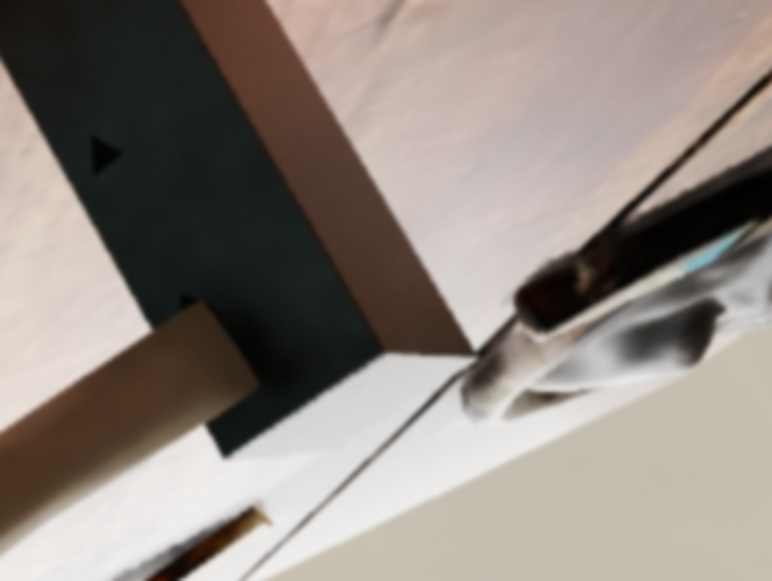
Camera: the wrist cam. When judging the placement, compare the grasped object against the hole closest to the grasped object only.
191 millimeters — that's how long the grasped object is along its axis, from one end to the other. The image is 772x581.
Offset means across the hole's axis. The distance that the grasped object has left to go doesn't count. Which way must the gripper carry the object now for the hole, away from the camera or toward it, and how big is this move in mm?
Away from the camera, 4.2 mm.
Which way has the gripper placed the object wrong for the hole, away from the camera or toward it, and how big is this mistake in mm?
Toward the camera, 4.2 mm.
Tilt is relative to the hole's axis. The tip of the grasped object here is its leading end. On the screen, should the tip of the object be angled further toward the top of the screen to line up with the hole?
No
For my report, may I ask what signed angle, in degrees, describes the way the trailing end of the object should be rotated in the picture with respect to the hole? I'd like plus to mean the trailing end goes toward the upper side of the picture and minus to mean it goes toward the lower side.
+11°
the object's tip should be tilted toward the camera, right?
yes
